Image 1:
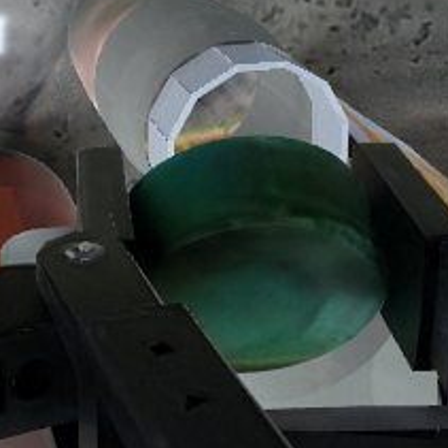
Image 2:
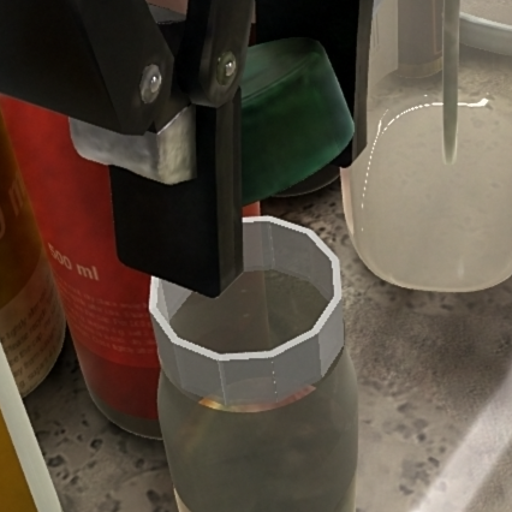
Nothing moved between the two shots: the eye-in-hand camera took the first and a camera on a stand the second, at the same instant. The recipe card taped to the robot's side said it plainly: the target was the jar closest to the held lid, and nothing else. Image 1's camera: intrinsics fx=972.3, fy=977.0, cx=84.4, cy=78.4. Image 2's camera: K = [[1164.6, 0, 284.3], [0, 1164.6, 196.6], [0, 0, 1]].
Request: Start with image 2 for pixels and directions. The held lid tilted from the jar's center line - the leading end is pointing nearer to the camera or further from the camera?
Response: nearer
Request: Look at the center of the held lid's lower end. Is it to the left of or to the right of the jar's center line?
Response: right
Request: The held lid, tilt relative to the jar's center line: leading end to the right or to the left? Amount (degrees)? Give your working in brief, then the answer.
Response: Leading end at [249, 169]
10 mm back along its center line: [228, 120]
If it were straight, that would be at [244, 127]
The difference has a component of 14.4 px to the left
At about 5.6 px/mm, that's 14.4 / 5.6 = 2.6 mm
Its tail end leans asin(2.6 / 10) = 15° that way, so its leading end points to the right
Answer: right, 15 degrees
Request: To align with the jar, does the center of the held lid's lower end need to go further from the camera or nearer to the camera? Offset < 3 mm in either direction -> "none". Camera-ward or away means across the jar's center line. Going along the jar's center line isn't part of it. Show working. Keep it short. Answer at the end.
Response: Image 2: leading end at [249, 169], jar at [245, 283]
Image 1: leading end at [238, 218], jar at [259, 154]
Let g be the gap along the axis, d the offset away from image 2's camera, and s the offset to the right in image 2
s ≈ 3.5 mm
In image 2 it looks 20.6 mm out along the axis: 0.68 g + 0.73 d - 0.01 s = 20.6
In image 1 it looks 10.0 mm across the axis (down is positive): 0.99 d - 0.13 s = 10.0
Solving: g = 19.0 mm, d = 10.6 mm
Answer: nearer
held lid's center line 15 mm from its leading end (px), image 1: [252, 293]
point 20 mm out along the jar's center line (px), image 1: [301, 196]
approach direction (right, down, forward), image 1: [-0.19, -0.28, 0.94]
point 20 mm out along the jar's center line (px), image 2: [234, 207]
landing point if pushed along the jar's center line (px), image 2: [258, 241]
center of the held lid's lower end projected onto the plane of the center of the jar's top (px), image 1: [204, 176]
